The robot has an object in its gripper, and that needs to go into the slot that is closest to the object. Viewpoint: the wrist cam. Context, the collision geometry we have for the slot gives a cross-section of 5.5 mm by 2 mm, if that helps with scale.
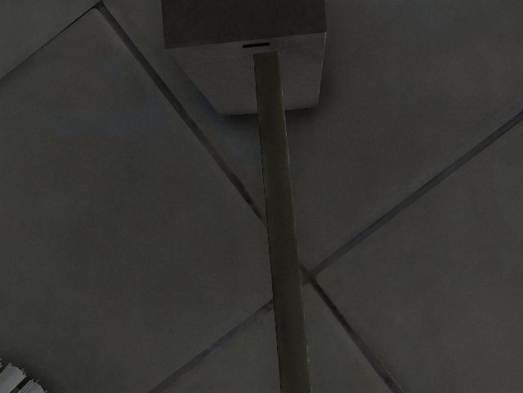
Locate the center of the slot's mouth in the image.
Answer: (256, 45)

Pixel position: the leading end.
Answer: (265, 54)

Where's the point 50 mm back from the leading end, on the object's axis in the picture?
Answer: (290, 323)

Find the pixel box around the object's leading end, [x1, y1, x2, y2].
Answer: [252, 50, 278, 57]

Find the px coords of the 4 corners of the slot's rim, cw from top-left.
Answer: (241, 45), (269, 42), (270, 45), (242, 48)

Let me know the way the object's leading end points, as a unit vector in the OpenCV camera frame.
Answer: [-0.08, -0.95, 0.29]

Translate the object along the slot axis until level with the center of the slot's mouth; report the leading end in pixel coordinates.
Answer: (264, 37)

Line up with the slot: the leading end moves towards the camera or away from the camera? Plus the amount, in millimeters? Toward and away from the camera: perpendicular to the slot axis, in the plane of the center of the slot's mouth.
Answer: away, 4.2 mm

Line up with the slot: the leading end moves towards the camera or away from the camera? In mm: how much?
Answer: away, 4.2 mm

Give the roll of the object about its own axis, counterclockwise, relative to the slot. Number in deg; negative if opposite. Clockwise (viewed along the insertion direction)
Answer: 0

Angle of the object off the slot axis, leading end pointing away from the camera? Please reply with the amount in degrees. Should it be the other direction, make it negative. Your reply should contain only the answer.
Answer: 14

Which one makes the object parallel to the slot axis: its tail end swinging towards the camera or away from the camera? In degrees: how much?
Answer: away, 14°

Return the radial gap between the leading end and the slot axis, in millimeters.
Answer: 4.6 mm
